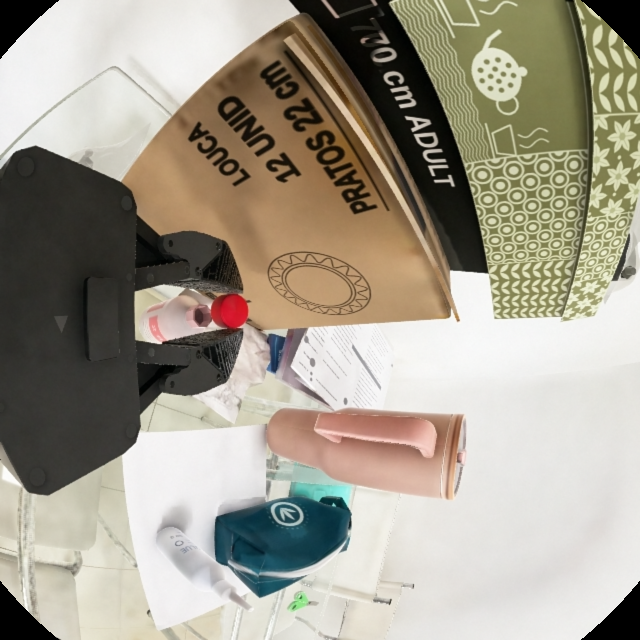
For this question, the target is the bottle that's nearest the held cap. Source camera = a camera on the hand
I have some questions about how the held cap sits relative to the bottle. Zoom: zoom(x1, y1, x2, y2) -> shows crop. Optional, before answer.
zoom(170, 270, 270, 370)
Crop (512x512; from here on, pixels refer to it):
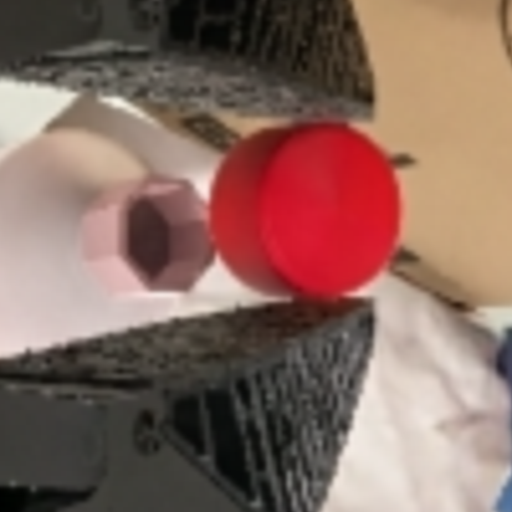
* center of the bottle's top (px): (168, 233)
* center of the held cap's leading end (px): (278, 212)
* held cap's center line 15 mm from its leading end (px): (334, 209)
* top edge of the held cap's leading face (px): (267, 127)
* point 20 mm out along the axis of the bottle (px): (240, 220)
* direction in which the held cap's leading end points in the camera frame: [-0.76, 0.00, 0.65]
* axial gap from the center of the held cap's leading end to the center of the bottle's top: 26.0 mm
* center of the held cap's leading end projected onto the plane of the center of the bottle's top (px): (181, 229)
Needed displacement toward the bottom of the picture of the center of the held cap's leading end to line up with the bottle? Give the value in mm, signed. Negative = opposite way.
0.1
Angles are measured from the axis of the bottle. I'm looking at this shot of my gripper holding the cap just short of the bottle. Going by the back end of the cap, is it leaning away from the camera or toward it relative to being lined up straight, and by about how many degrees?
Toward the camera, 6°
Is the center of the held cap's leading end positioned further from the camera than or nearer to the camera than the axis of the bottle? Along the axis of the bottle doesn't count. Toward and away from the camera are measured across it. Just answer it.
further
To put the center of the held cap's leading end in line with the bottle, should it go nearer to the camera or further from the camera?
nearer
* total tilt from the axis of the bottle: 7 deg
